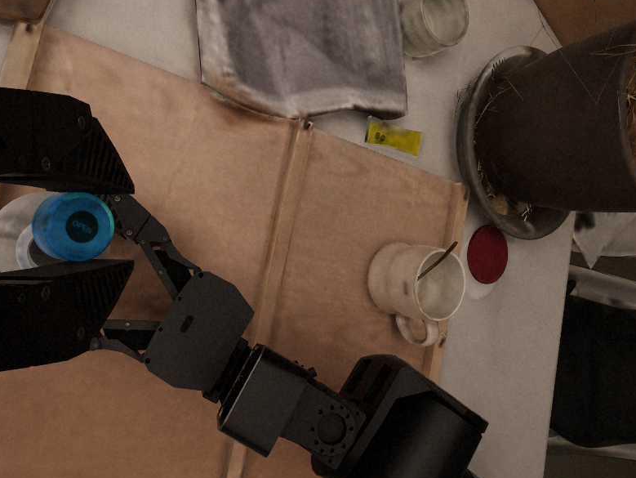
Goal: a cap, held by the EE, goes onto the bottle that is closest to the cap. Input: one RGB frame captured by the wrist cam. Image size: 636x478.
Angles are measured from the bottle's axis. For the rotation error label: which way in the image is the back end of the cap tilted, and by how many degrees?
Right, 16°

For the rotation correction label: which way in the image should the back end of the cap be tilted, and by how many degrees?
Left, 16°

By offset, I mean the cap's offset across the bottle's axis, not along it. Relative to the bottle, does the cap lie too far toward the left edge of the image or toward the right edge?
It lies too far toward the right edge.

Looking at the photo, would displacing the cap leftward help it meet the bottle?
Yes

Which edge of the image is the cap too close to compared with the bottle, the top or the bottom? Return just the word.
top

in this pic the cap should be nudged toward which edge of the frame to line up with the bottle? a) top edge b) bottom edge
b

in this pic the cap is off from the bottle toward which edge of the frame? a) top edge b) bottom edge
a
